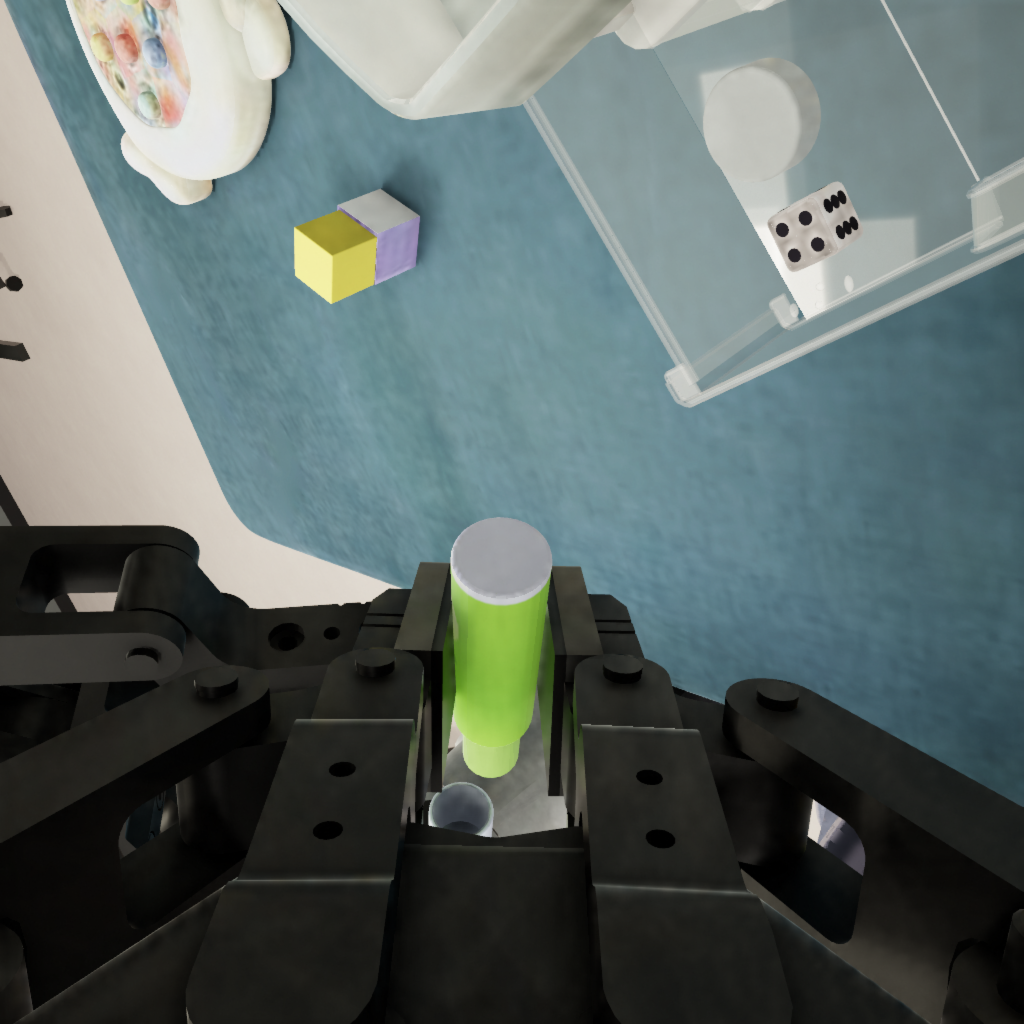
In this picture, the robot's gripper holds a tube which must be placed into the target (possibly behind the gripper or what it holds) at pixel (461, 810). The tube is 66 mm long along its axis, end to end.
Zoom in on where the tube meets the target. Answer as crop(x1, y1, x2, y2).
crop(350, 610, 700, 960)
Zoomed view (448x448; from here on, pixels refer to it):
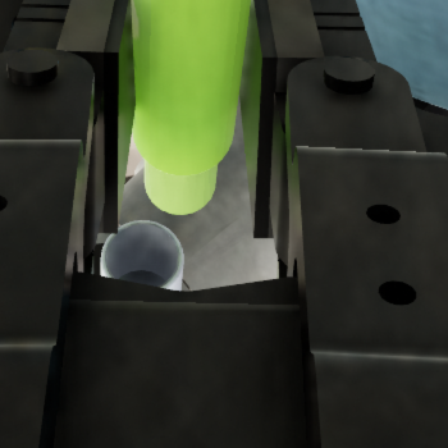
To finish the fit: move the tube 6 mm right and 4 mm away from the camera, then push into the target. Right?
No. That move goes the wrong way. Swing the tube's rear end 7 degrees away from the camera, pivoting on its leading end. Move the tube 6 mm left and 4 mm away from the camera. Then guide it straight in.
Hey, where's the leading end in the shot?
[180, 180]
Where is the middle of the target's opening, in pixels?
[142, 256]
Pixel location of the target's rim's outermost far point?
[144, 224]
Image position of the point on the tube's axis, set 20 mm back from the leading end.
[183, 120]
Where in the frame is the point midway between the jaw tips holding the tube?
[191, 30]
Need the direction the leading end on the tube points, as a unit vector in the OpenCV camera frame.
[-0.04, 0.63, 0.78]
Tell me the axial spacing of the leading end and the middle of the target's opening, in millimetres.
32 mm
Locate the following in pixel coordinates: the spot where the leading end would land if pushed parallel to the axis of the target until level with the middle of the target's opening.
[172, 277]
